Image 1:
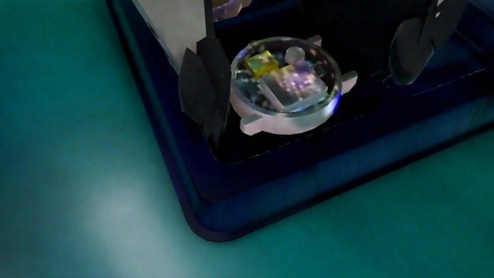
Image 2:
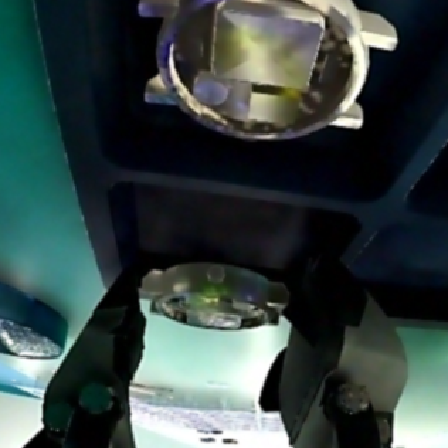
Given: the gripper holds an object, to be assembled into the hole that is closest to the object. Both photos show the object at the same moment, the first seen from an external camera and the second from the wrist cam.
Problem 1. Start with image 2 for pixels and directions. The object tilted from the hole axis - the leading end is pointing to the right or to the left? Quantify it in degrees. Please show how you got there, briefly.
Leading end at (216, 284)
10 mm back along its center line: (213, 314)
If it were straight, that would be at (213, 314)
The difference has a component of 0.0 px to the left
At about 3.3 px/mm, that's 0.0 / 3.3 = 0.0 mm
Its tail end leans asin(0.0 / 10) = 0° that way
Answer: 0 degrees
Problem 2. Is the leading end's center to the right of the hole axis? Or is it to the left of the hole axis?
Left
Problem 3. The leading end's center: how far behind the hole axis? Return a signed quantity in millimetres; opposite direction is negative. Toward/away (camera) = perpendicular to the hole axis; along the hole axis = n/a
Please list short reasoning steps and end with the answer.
Image 2: leading end at (216, 284), hole at (224, 258)
Image 1: leading end at (282, 93), hole at (266, 72)
Let g be the gap along the axis, d the offset away from image 2's camera, and s the offset to the right in image 2
s ≈ -1.4 mm
In image 2 it looks 8.2 mm out along the axis: 0.9 g + 0.45 d = 8.2
In image 1 it looks -7.0 mm out along the axis: 0.73 g - 0.59 d + 0.35 s = -7.0
Solving: g = 2.2 mm, d = 13.8 mm
Answer: 13.8
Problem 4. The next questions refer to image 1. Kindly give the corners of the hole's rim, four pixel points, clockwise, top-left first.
(161, 45), (299, 5), (389, 104), (219, 169)
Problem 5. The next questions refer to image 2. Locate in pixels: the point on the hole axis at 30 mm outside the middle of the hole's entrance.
(214, 360)
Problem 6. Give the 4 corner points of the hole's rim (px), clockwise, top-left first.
(106, 179), (368, 217), (299, 307), (126, 285)
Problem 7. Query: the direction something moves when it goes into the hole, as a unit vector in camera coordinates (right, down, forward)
[0.05, -0.87, 0.48]
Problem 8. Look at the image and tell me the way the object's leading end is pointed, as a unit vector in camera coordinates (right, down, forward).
[0.06, -0.89, 0.45]
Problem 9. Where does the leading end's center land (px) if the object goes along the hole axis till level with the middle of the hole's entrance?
(217, 277)
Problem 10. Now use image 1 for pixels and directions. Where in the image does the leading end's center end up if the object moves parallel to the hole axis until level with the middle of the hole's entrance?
(282, 98)
